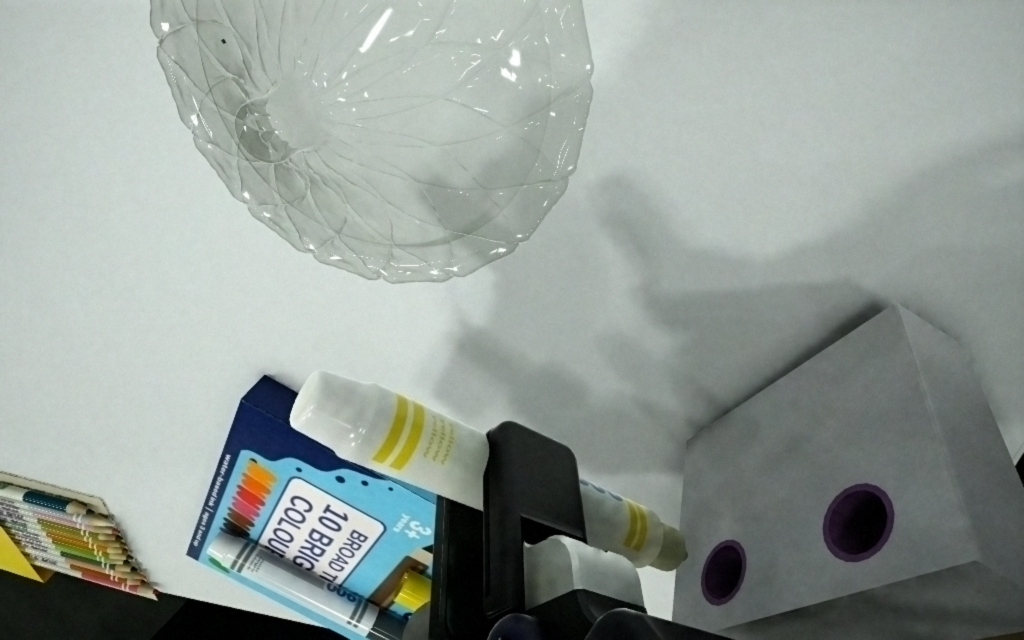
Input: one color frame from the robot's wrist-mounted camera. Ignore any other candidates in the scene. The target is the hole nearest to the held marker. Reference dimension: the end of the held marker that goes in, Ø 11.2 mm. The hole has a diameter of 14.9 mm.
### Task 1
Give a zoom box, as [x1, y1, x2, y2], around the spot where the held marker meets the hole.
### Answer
[560, 380, 820, 640]
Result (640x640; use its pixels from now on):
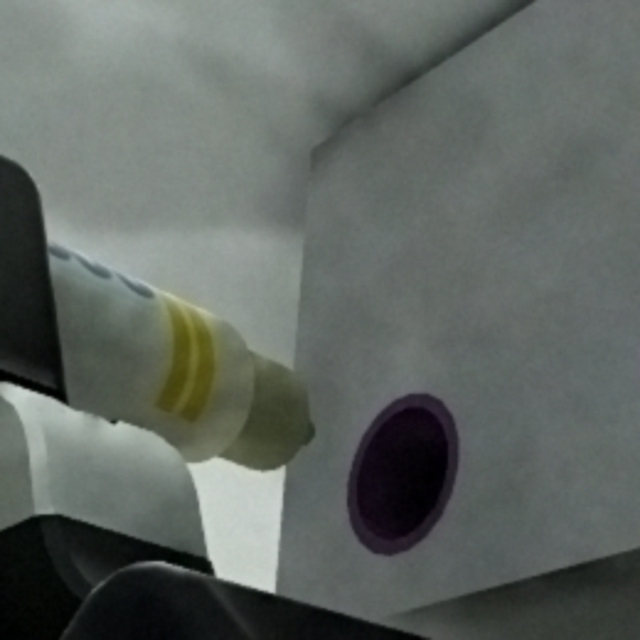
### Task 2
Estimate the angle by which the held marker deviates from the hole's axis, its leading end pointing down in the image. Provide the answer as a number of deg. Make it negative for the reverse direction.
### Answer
-4
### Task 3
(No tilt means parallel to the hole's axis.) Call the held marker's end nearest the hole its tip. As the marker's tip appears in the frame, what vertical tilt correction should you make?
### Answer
Tip tilted down
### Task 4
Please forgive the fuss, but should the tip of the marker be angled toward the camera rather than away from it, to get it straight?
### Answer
Yes
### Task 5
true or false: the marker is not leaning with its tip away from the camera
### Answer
false
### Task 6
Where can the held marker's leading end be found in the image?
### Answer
[308, 433]
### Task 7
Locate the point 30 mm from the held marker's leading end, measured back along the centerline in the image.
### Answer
[127, 357]
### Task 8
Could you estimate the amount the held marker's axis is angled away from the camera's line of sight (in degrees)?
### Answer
37°
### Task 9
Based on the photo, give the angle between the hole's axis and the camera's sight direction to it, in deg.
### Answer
55°
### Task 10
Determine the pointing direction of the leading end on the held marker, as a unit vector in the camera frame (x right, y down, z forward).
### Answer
[0.75, 0.46, 0.47]
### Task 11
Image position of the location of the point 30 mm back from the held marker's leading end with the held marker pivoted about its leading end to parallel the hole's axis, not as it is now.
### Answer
[80, 308]
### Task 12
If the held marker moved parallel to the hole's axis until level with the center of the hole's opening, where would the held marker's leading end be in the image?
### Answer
[400, 483]
